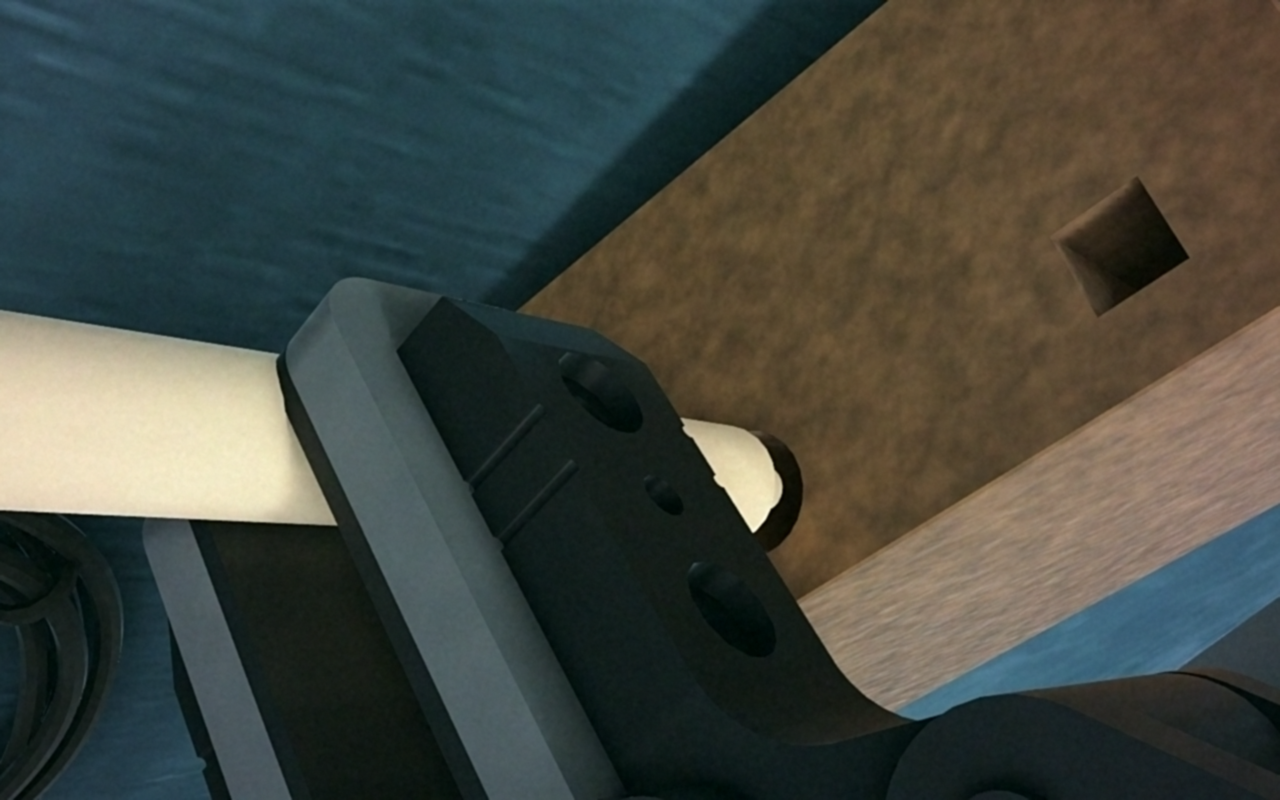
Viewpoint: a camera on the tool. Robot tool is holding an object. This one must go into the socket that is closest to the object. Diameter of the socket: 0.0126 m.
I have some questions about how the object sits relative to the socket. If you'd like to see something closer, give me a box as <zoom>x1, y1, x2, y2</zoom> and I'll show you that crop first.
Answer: <zoom>550, 380, 830, 660</zoom>
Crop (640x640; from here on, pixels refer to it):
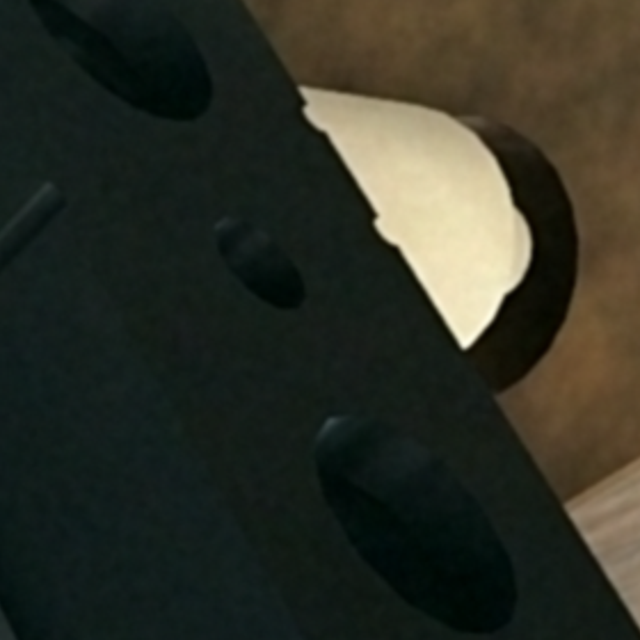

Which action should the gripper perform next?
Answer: Swing the object's rear end 3° up in the image, pivoting on its leading end. Shift the object 0.8 mm down in the image and 2.9 mm away from the camera. Then slide it straight in.

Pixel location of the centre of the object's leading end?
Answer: [494, 248]

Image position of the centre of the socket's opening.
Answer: [454, 260]

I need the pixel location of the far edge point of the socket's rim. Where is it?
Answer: [339, 238]

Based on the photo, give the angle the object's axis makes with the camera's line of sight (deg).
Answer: 34

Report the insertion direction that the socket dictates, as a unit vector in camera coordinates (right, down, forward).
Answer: [0.62, 0.16, 0.77]

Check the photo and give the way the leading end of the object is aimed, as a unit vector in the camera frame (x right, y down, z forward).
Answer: [0.62, 0.11, 0.78]

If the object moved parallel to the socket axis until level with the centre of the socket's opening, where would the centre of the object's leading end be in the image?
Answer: [512, 252]

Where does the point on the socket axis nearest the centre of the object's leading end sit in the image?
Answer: [436, 257]

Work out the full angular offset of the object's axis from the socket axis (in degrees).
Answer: 3
